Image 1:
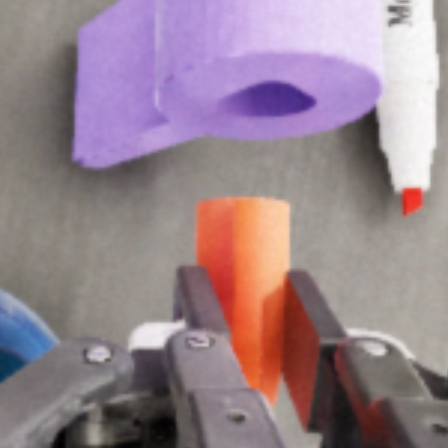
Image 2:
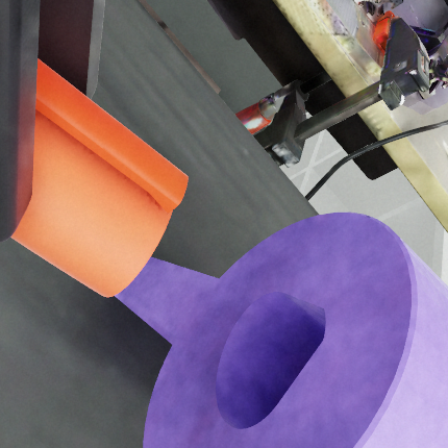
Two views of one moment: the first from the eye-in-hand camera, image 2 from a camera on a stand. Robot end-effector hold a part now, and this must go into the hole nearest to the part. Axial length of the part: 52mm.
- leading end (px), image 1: (242, 203)
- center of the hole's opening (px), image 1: (265, 102)
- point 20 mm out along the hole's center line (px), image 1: (266, 178)
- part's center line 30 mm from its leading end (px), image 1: (241, 326)
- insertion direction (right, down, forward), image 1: [0.03, -0.98, 0.20]
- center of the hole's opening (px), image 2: (262, 352)
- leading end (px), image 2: (142, 232)
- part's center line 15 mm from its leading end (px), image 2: (54, 170)
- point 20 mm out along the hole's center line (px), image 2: (169, 284)
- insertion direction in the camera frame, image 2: [0.66, 0.58, 0.48]
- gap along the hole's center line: 26.4 mm
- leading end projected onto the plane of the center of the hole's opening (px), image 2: (263, 324)
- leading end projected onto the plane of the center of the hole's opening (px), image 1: (242, 102)
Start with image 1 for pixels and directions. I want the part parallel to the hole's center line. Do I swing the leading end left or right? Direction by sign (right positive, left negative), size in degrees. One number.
-1
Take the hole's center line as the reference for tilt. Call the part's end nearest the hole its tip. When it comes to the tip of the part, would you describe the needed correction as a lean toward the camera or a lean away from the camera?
Away
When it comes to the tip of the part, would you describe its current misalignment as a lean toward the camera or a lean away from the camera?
Toward
